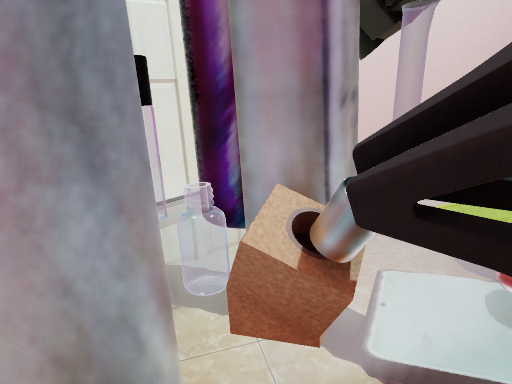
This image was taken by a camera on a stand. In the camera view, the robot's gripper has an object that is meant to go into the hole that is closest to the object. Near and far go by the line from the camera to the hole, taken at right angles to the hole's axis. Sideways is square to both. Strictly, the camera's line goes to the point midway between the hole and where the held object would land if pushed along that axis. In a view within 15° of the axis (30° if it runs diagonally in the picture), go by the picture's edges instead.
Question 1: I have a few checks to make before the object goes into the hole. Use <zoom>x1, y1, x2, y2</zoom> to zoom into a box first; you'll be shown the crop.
<zoom>260, 200, 380, 320</zoom>
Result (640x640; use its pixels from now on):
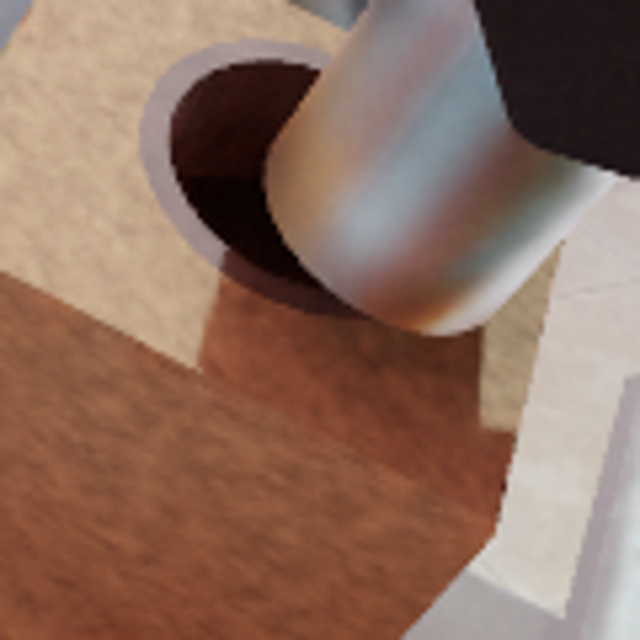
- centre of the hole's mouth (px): (306, 169)
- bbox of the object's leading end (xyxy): [264, 117, 507, 334]
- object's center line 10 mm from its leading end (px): (469, 116)
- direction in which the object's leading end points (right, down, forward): [-0.33, 0.70, 0.63]
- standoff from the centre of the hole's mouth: 3.2 mm
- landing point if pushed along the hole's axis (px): (367, 249)
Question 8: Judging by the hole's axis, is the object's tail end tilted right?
yes
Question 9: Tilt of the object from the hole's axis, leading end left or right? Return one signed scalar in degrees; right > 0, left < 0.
-5
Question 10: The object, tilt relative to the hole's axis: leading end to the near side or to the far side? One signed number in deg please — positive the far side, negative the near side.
-6
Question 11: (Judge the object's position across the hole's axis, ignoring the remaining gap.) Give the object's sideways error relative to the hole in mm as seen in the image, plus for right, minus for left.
+5.8 mm
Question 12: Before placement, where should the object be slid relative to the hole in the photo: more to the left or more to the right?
It should be slid more to the left.
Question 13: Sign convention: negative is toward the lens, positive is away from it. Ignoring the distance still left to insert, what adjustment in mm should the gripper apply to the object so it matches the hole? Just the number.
3.3
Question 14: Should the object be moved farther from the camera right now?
Yes
